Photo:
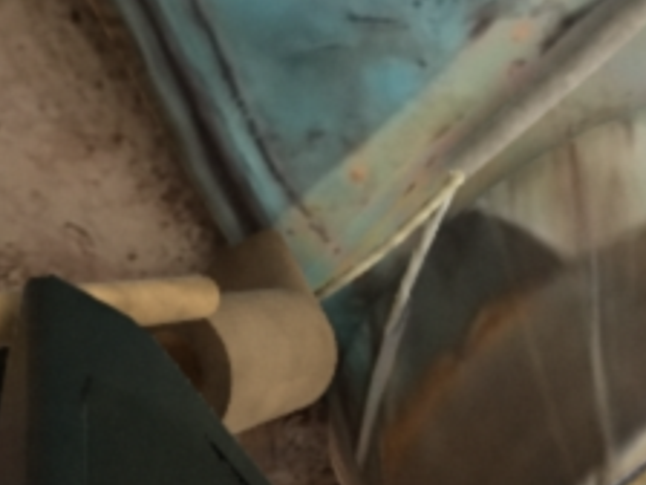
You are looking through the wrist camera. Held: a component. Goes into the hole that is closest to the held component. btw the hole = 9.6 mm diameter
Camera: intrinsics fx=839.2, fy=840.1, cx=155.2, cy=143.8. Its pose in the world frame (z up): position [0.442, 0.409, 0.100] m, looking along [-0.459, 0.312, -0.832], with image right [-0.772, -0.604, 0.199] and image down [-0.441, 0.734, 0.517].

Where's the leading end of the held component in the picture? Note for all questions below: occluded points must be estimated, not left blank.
(202, 296)
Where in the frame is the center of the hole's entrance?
(167, 374)
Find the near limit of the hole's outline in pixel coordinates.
(202, 369)
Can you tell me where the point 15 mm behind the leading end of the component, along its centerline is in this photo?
(112, 306)
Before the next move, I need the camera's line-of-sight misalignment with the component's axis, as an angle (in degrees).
36 deg
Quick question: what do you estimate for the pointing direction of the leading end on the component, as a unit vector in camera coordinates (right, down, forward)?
[0.62, 0.08, 0.78]
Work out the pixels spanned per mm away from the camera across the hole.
7.3
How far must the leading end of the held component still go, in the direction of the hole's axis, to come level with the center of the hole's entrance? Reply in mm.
2 mm
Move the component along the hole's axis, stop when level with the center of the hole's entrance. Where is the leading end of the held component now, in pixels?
(209, 295)
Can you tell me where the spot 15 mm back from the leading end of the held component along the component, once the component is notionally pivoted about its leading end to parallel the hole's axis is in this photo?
(123, 303)
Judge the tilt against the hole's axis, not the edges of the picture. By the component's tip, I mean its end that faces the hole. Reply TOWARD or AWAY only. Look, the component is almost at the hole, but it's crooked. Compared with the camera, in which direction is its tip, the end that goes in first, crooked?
TOWARD
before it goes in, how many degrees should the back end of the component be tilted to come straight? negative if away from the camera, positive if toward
+5°
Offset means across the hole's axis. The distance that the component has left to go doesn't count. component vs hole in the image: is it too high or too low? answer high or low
high
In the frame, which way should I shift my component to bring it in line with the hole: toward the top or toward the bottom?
bottom
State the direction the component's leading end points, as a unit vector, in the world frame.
[-0.87, -0.08, -0.48]
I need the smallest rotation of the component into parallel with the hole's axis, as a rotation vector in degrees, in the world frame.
[2, -3, -4]
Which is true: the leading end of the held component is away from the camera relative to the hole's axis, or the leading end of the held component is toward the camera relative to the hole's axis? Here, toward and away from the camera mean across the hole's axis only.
toward
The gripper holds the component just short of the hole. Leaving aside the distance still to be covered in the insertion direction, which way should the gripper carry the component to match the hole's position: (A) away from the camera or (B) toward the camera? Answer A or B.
A
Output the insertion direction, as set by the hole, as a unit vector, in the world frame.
[-0.85, 0.00, -0.53]
